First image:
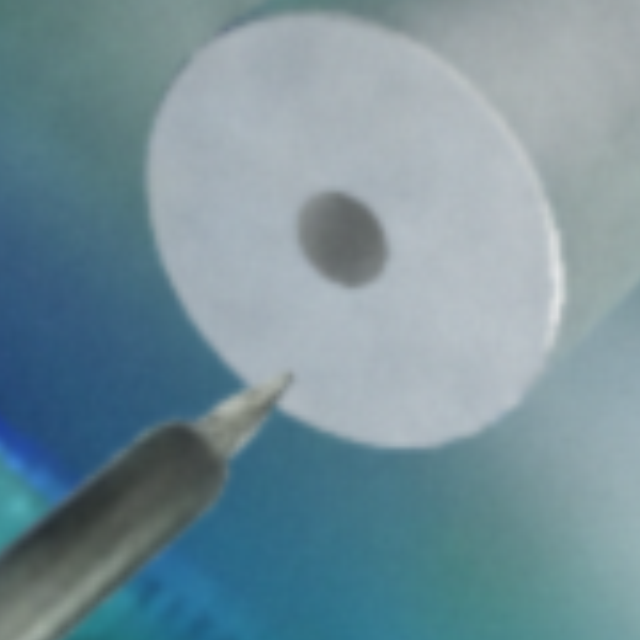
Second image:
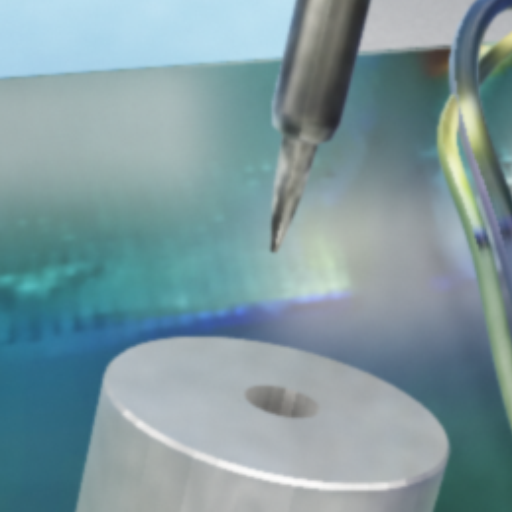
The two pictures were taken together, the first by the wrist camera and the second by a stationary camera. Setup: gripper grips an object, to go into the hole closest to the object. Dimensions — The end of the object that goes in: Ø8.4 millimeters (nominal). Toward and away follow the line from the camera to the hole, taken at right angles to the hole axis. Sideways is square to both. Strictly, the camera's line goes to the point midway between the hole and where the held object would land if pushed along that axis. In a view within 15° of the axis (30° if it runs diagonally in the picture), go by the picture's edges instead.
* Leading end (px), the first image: (289, 375)
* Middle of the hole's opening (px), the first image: (341, 239)
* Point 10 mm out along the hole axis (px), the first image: (287, 283)
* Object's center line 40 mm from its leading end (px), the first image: (14, 608)
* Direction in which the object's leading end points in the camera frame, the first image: [0.57, -0.48, 0.67]
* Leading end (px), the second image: (274, 252)
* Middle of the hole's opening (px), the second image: (282, 401)
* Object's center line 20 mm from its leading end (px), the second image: (311, 91)
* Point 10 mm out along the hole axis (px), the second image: (299, 330)
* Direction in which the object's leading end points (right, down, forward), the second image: [-0.25, 0.95, 0.20]
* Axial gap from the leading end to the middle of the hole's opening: 20 mm
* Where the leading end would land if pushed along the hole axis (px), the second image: (237, 403)
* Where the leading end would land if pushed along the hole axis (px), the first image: (400, 279)
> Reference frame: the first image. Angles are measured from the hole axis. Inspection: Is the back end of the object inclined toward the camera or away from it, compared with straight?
The back end is inclined 2° away from the camera.
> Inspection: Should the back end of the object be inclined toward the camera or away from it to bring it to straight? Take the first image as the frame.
The back end should be inclined 2° toward the camera.
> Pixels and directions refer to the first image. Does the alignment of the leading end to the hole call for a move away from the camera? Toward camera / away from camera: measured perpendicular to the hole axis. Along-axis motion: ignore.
Yes
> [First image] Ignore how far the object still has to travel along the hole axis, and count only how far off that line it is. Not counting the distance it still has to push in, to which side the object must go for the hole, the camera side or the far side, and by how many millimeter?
To the far side, 2 mm.
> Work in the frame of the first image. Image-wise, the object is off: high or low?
Low
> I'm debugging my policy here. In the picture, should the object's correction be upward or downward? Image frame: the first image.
Upward
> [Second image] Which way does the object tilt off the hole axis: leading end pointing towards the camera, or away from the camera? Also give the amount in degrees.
Towards, 2°
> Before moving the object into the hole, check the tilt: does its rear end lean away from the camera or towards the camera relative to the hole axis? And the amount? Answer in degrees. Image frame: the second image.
Away, 2°
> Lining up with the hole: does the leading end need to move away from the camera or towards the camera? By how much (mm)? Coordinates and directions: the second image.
Away, 4 mm
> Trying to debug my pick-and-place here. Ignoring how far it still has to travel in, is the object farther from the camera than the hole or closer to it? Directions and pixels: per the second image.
Closer
